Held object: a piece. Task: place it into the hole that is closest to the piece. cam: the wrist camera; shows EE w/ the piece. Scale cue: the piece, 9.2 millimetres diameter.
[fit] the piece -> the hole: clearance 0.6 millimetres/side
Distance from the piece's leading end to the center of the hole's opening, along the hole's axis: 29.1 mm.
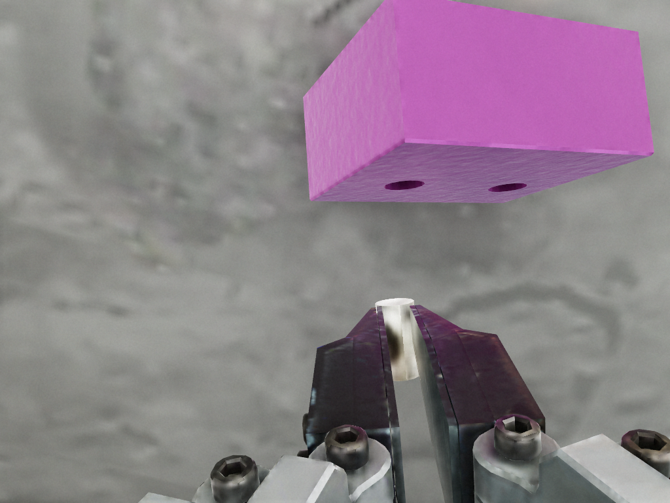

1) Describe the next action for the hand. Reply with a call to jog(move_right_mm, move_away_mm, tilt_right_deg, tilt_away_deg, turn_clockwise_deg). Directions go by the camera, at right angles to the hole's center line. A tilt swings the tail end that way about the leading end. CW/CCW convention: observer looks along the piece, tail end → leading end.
jog(4.6, 6.6, -1, -11, 0)

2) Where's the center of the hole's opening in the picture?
(404, 185)

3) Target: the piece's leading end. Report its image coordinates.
(394, 302)

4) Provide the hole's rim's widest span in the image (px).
41

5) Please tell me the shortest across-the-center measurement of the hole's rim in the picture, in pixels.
9

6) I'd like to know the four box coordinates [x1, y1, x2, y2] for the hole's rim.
[383, 180, 424, 189]

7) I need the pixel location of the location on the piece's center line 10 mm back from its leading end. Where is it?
(398, 343)

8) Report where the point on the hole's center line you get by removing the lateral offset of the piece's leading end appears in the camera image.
(413, 301)
